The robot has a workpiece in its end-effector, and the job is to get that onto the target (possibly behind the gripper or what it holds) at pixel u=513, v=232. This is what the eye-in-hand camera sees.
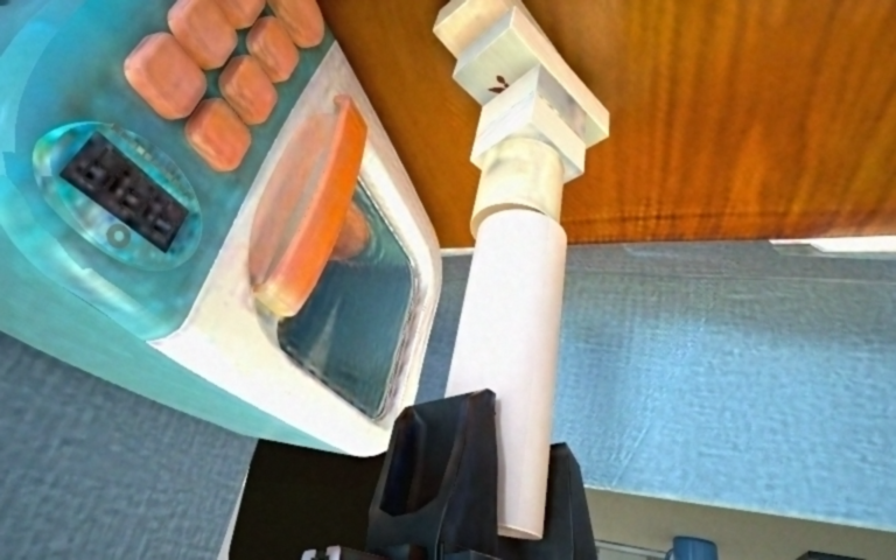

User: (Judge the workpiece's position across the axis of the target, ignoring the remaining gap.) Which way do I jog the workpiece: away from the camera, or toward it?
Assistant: toward
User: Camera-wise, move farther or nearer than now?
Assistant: Nearer
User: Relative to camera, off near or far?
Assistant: Far
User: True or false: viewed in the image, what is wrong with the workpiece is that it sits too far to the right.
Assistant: True
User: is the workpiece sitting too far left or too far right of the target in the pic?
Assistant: too far right
